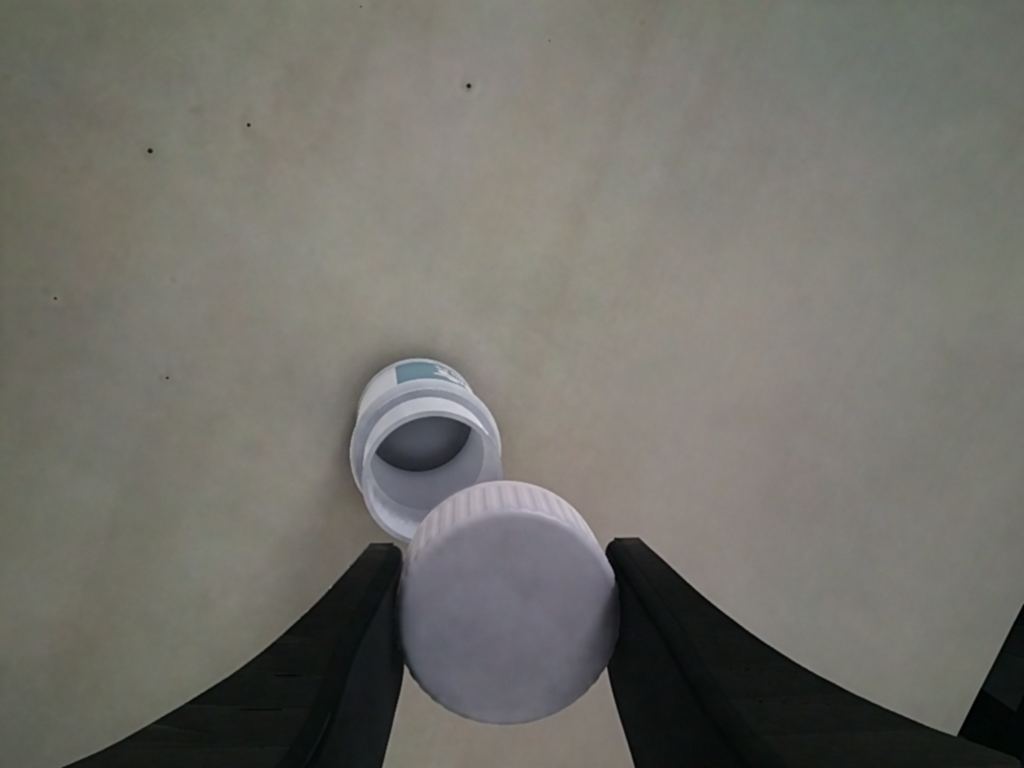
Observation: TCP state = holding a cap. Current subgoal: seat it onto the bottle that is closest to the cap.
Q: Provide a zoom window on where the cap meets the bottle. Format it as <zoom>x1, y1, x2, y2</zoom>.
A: <zoom>300, 370, 680, 750</zoom>
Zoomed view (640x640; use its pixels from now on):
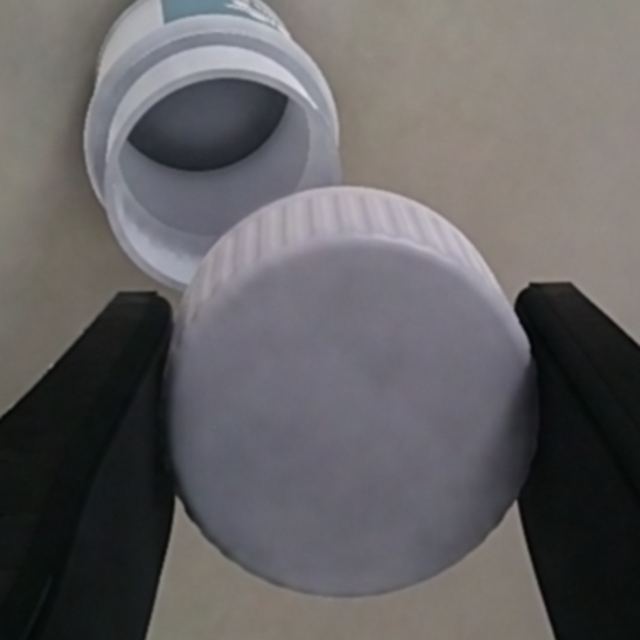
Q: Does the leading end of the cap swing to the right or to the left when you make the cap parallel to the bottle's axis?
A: Left
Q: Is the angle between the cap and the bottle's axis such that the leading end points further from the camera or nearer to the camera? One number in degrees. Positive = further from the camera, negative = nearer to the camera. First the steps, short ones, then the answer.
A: If it were straight, the cap would be seen about 27° from end-on
It's seen about 21° from end-on
Its back end leans 27 - 21 = 6° nearer to the camera, so its leading end points further from the camera
So: 6
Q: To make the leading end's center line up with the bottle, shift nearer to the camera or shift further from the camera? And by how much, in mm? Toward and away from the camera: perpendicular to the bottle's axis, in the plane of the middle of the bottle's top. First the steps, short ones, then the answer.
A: Leading end at [341, 348], bottle at [225, 184]
Gap along the axis ≈ 30.1 mm
Pushed straight on, it lands at [302, 250]
Its miss has a component of 87.8 px further from the camera
Scale that way ≈ 7.23 px/mm
Offset = 87.8 / 7.23 = 12.1 mm
So: 12.1 mm nearer
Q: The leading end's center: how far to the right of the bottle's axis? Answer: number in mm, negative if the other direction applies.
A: 6.9
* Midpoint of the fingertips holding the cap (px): [344, 363]
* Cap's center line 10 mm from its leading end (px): [347, 385]
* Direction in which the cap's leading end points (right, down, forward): [-0.07, -0.08, 0.99]
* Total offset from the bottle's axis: 14.0 mm
